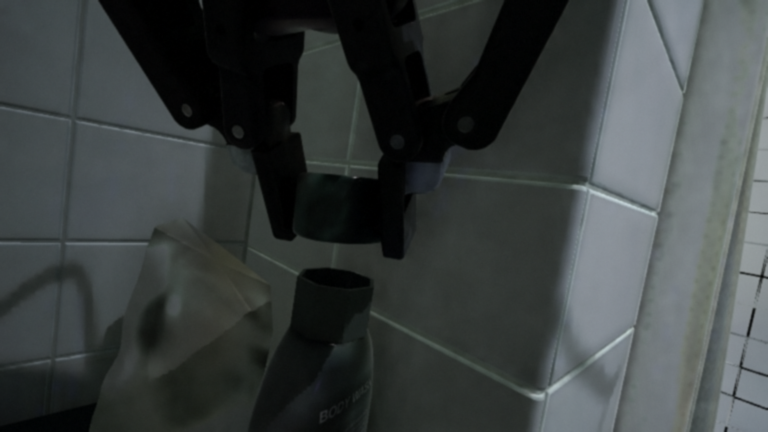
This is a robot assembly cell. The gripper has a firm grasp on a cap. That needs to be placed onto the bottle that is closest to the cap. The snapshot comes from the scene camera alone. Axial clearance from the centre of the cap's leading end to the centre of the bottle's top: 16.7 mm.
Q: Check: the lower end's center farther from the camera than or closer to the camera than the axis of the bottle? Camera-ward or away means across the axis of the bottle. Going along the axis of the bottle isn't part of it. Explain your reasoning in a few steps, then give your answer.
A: Lower end at (340, 237), bottle at (336, 277)
Gap along the axis ≈ 16.7 mm
Pushed straight on, it lands at (334, 279)
Its miss has a component of 2.7 px closer to the camera
Scale that way ≈ 0.68 px/mm
Offset = 2.7 / 0.68 = 4.0 mm
So: Closer

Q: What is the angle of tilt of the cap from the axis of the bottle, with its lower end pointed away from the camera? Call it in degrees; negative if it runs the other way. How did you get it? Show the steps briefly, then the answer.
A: If it were straight, the cap would be seen about 81° from end-on
It's seen about 82° from end-on
Its rear end leans 82 - 81 = 1° farther from the camera, so its lower end points closer to the camera
So: -1

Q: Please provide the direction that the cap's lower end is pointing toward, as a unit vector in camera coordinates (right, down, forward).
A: [-0.10, 0.99, 0.06]

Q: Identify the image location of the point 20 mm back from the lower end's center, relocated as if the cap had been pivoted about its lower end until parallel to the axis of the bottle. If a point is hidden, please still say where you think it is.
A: (348, 185)

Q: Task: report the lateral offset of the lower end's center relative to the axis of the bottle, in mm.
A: 4.1 mm
